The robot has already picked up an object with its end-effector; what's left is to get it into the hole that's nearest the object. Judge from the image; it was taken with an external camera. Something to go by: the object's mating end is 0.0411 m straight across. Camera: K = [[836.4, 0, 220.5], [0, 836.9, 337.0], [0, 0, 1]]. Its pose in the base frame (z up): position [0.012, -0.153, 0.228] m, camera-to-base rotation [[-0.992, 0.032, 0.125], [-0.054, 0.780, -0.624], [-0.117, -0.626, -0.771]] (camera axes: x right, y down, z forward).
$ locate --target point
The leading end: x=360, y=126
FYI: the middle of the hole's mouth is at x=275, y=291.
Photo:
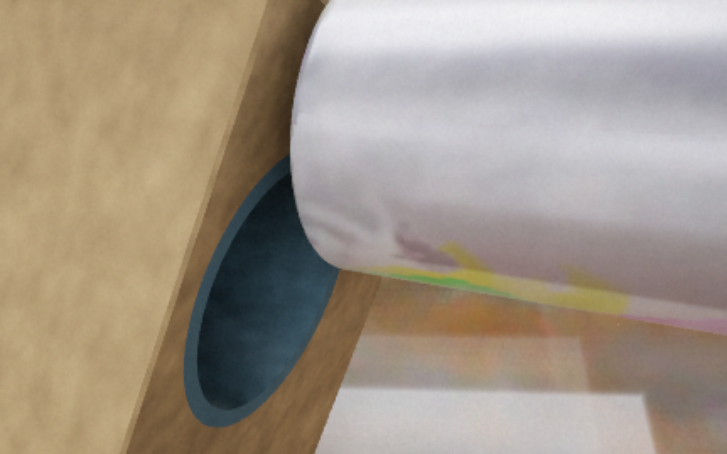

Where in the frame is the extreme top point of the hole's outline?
x=324, y=167
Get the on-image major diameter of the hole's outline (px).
263
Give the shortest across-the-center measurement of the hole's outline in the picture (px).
108
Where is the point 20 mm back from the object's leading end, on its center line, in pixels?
x=498, y=135
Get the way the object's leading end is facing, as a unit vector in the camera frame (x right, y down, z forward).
[-0.81, -0.20, 0.55]
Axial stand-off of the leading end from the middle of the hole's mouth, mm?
6.5 mm
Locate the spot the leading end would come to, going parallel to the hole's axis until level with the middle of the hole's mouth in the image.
x=321, y=114
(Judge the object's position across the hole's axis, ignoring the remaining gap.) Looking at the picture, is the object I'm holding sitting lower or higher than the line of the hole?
higher
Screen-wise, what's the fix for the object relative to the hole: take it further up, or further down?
Take it further down on the screen.
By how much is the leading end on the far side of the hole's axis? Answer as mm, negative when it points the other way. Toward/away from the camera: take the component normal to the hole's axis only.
-7.6
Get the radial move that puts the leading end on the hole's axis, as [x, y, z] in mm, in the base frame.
[8.2, 12.9, -24.1]
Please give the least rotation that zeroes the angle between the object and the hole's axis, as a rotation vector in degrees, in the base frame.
[-6, -10, -5]
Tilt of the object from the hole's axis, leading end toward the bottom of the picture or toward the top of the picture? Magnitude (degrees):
11° down
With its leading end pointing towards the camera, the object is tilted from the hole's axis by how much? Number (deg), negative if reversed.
-6
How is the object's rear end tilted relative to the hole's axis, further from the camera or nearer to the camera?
Nearer
